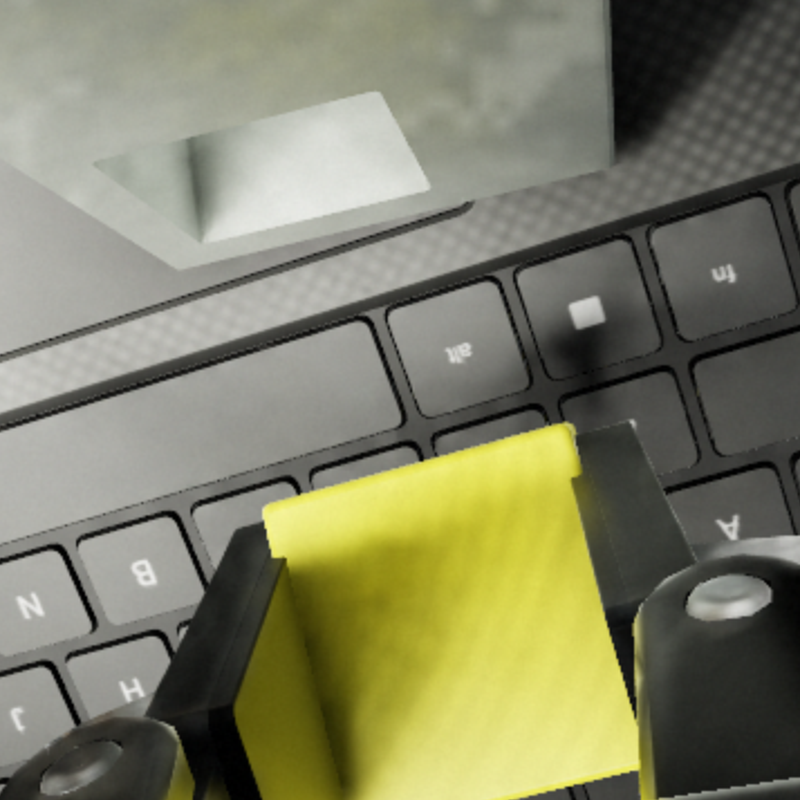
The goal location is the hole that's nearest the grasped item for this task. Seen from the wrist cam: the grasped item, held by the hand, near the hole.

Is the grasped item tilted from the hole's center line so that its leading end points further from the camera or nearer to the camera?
nearer

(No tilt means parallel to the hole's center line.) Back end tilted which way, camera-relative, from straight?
Away from the camera.

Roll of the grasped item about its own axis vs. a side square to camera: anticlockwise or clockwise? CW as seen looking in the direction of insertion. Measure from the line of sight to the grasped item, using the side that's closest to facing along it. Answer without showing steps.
anticlockwise

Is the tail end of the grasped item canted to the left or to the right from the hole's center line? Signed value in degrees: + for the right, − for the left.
+5

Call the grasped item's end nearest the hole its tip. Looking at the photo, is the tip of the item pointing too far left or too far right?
It's pointing too far left.

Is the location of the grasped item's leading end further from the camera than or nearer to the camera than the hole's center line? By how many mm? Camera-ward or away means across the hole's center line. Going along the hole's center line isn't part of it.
0.3 mm nearer
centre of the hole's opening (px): (278,177)
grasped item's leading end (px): (433,458)
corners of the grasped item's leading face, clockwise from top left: (257,506), (567,421), (572,420), (332,486)
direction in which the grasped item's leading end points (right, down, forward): [-0.26, -0.94, 0.20]

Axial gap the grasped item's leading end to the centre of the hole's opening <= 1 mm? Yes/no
no
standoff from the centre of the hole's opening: 33.5 mm
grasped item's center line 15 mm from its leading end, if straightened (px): (461,609)
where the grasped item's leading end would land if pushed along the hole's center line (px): (376,159)
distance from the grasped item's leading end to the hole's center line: 11.1 mm
